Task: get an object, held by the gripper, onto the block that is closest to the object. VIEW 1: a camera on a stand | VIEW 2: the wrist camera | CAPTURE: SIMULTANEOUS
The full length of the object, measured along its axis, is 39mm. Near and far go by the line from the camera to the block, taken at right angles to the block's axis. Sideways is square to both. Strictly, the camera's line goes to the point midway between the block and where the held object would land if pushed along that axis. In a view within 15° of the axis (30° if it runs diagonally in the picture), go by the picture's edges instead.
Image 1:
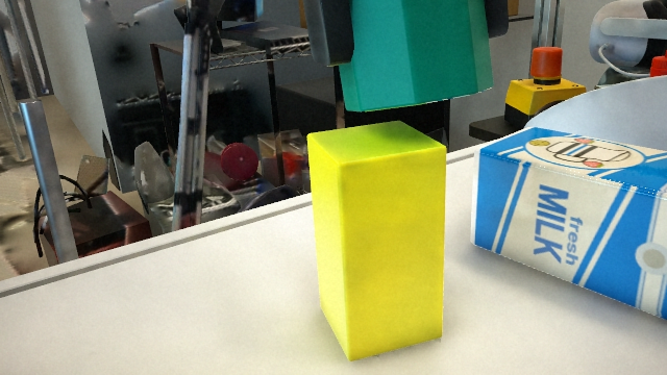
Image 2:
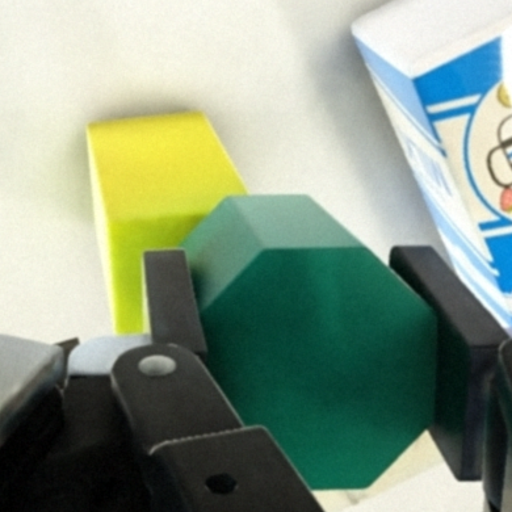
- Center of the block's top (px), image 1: (372, 138)
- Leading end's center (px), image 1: (418, 99)
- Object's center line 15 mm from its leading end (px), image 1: (410, 43)
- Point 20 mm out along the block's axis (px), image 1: (370, 64)
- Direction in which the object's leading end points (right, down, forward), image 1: [0.17, 0.97, 0.19]
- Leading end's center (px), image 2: (268, 292)
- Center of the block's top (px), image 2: (187, 282)
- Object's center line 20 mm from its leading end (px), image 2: (290, 328)
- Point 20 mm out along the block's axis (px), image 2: (205, 337)
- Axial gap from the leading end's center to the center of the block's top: 8.8 mm
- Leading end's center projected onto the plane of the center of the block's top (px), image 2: (257, 270)
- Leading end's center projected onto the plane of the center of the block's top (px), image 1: (418, 130)
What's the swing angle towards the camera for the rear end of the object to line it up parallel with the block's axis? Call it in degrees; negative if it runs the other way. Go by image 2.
-13
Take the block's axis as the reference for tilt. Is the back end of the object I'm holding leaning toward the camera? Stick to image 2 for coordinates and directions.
Yes.
